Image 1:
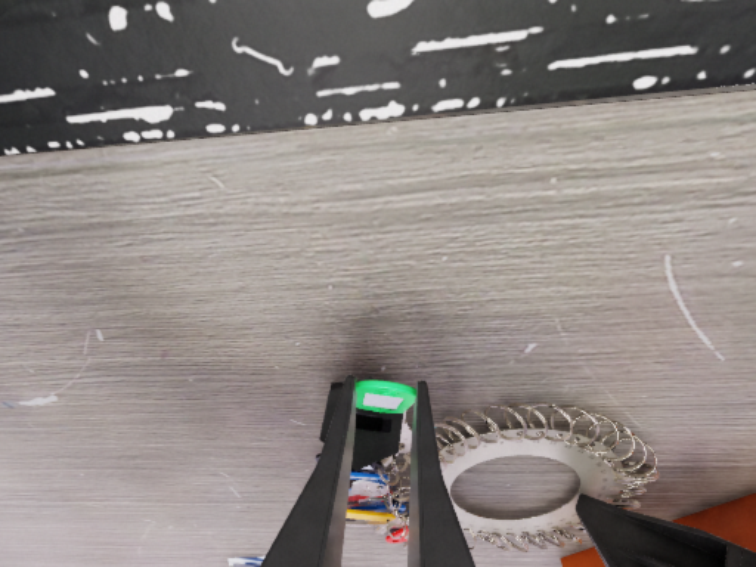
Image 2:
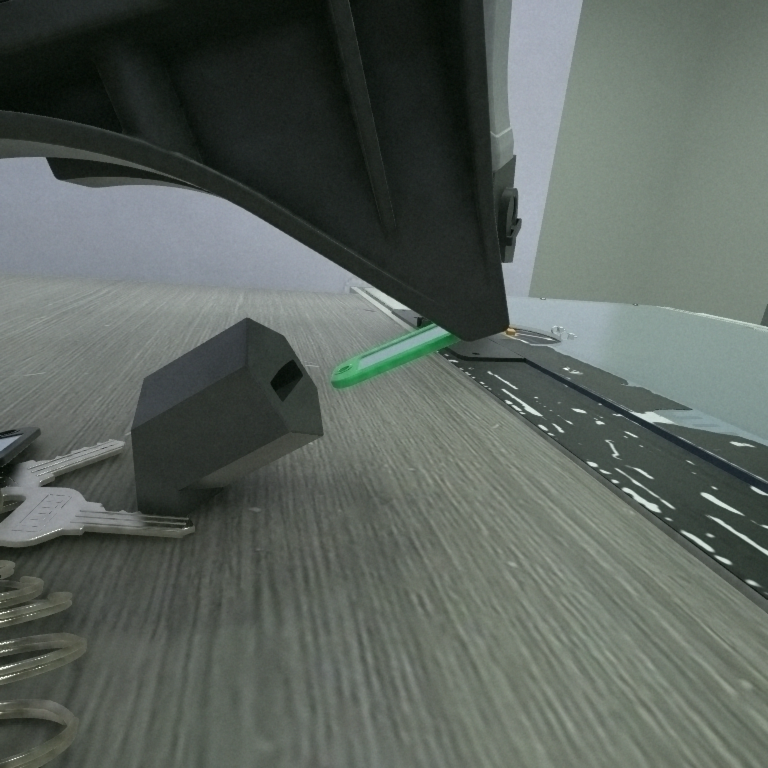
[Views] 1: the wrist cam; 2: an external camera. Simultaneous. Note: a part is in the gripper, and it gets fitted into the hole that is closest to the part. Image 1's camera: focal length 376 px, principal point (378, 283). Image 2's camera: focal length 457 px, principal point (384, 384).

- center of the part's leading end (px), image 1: (377, 408)
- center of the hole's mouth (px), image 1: (363, 421)
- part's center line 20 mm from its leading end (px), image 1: (381, 401)
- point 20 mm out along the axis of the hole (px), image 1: (367, 421)
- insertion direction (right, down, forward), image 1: [-0.13, 0.34, 0.93]
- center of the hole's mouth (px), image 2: (287, 378)
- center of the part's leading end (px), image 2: (332, 378)
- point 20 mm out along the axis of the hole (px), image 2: (344, 346)
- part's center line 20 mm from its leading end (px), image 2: (396, 351)
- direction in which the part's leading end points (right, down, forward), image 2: [-0.92, 0.38, 0.10]
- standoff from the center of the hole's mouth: 13.1 mm
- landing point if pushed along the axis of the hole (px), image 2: (295, 398)
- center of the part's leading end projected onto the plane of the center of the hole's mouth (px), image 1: (373, 409)

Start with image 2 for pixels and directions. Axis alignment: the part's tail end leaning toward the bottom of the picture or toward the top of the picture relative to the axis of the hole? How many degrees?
5 deg down

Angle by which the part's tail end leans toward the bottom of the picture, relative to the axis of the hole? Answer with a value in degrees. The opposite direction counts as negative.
5

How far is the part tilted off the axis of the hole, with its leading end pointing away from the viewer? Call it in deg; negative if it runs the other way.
-5

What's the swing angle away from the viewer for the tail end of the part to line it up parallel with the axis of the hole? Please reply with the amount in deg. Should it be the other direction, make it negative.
-5

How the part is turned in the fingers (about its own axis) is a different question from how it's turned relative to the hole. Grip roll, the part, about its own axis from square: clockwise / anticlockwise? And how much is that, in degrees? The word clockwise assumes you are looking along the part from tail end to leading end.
2 deg clockwise

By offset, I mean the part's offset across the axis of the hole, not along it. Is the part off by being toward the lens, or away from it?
Toward the lens, 3.0 mm.

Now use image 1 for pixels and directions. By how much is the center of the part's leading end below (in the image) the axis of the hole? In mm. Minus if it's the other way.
-5.2

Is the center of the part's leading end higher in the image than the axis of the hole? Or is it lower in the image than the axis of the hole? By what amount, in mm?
5.2 mm higher

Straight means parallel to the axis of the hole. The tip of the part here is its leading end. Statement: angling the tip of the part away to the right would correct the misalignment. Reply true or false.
false
